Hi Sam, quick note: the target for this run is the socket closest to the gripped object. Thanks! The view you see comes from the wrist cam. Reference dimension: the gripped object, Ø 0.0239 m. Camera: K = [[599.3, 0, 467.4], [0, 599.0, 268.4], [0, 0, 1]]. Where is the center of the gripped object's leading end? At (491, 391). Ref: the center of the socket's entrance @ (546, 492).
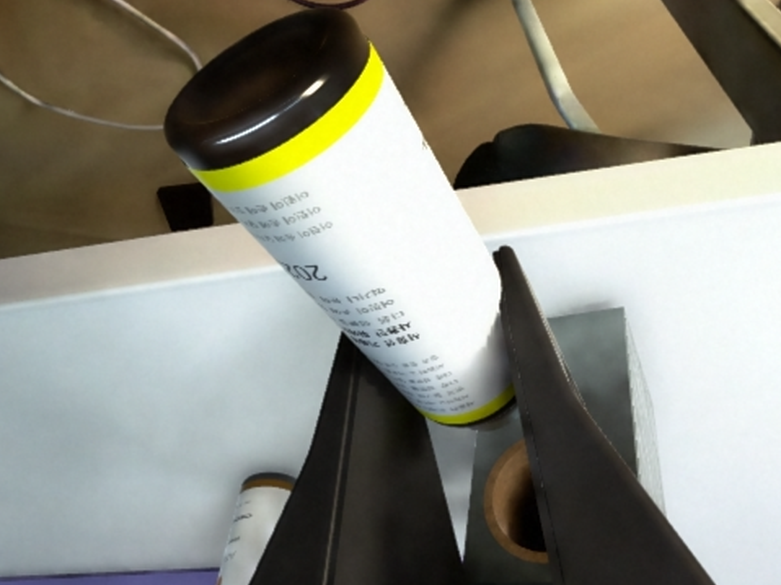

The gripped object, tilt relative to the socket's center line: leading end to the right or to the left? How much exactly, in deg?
2° right

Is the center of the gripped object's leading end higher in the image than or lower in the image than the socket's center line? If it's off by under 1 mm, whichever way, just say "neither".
Higher

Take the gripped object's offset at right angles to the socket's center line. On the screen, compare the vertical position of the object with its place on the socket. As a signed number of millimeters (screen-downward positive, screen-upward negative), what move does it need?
+4.0 mm

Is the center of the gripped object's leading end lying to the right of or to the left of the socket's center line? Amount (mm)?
0.4 mm left

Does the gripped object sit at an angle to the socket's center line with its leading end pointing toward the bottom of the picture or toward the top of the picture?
Up

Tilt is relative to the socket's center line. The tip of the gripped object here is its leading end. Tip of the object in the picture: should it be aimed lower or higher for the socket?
lower

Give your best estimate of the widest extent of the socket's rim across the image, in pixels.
115

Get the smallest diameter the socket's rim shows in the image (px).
107

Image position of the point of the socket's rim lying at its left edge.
(492, 501)

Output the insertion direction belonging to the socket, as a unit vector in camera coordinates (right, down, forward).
[0.36, 0.67, 0.65]

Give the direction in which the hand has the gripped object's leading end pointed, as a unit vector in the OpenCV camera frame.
[0.38, 0.62, 0.68]

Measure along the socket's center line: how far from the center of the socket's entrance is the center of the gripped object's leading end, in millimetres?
34.7 mm

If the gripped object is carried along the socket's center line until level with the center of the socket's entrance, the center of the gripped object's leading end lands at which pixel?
(542, 475)

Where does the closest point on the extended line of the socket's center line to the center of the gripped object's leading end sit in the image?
(493, 409)
